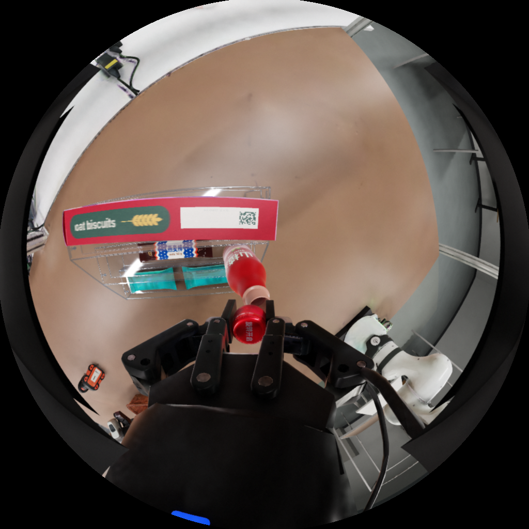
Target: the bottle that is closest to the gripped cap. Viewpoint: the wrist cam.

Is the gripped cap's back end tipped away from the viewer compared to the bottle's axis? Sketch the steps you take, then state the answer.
Leading end at [250, 319]
10 mm back along its center line: [249, 325]
If it were straight, that would be at [252, 326]
The difference has a component of 1.7 px toward the viewer
At about 0.95 px/mm, that's 1.7 / 0.95 = 1.8 mm
Its back end leans asin(1.8 / 10) = 10° that way, so its leading end points away from the viewer
Answer: No

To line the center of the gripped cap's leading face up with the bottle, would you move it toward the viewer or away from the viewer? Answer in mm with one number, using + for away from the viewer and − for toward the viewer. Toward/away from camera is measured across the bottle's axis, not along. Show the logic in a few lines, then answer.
Leading end at [250, 319], bottle at [260, 307]
Gap along the axis ≈ 19.1 mm
Pushed straight on, it lands at [246, 307]
Its miss has a component of 5.1 px toward the viewer
Scale that way ≈ 0.87 px/mm
Offset = 5.1 / 0.87 = 5.9 mm
Answer: 5.9

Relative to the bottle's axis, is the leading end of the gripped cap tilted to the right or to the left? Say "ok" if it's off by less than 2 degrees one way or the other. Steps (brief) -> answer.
Leading end at [250, 319]
10 mm back along its center line: [249, 325]
If it were straight, that would be at [252, 326]
The difference has a component of 2.4 px to the left
At about 1.25 px/mm, that's 2.4 / 1.25 = 1.9 mm
Its back end leans asin(1.9 / 10) = 11° that way, so its leading end points to the right
Answer: Right

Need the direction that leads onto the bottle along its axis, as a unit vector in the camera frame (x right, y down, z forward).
[-0.26, -0.34, 0.91]

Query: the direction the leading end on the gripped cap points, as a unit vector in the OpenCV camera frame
[-0.02, -0.23, 0.97]

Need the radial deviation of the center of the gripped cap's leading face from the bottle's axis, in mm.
13.6
